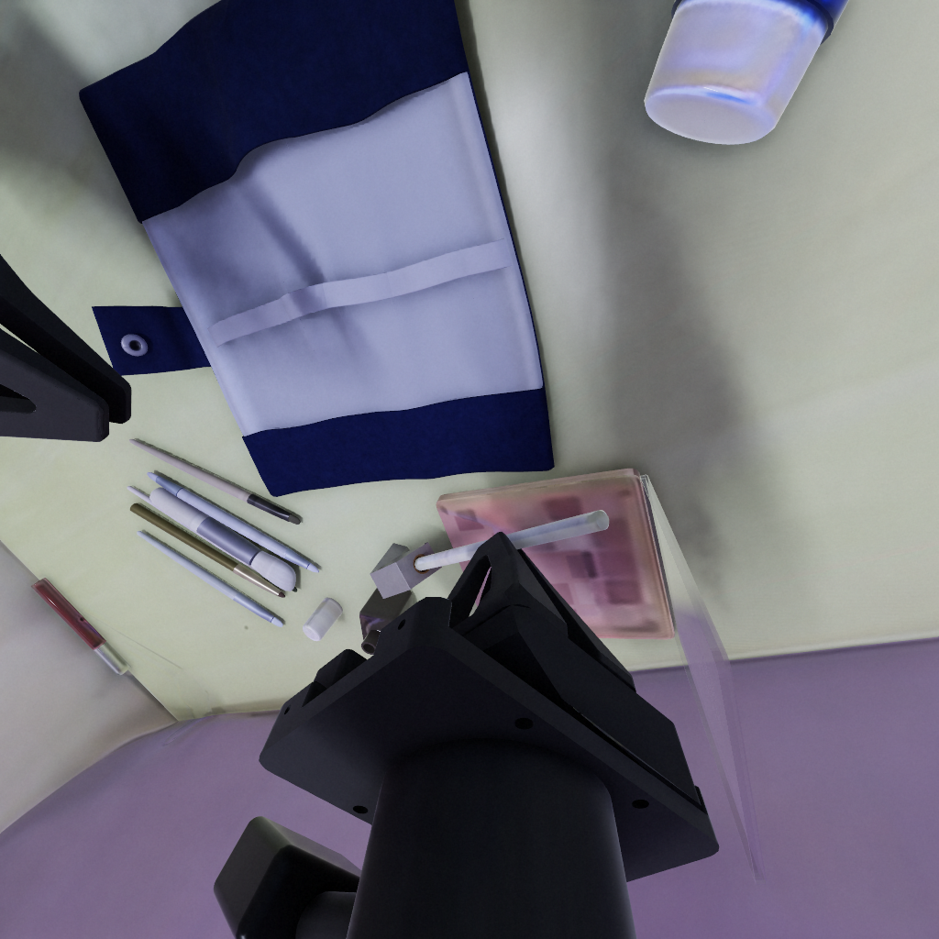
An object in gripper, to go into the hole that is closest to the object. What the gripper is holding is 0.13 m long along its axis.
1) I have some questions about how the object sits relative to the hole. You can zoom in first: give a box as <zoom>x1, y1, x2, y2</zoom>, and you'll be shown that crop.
<zoom>370, 490, 470, 590</zoom>
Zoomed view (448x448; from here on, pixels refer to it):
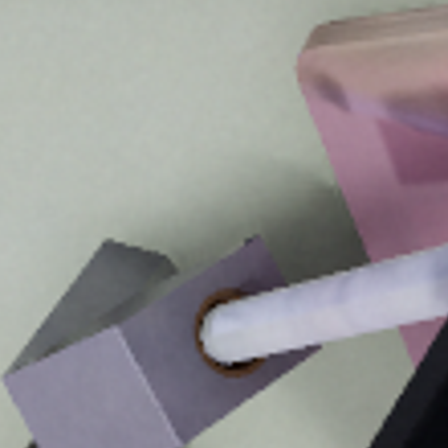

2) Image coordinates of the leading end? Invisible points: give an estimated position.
(222, 334)

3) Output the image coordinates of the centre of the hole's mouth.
(233, 332)

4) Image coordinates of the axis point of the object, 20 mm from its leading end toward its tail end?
(305, 314)

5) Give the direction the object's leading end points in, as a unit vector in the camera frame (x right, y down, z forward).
[-0.58, 0.28, 0.77]

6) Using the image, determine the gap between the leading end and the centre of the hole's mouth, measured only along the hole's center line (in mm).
0.4

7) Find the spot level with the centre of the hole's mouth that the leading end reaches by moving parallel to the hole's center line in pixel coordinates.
(221, 335)

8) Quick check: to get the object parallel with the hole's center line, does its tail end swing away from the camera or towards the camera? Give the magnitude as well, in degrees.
1° away
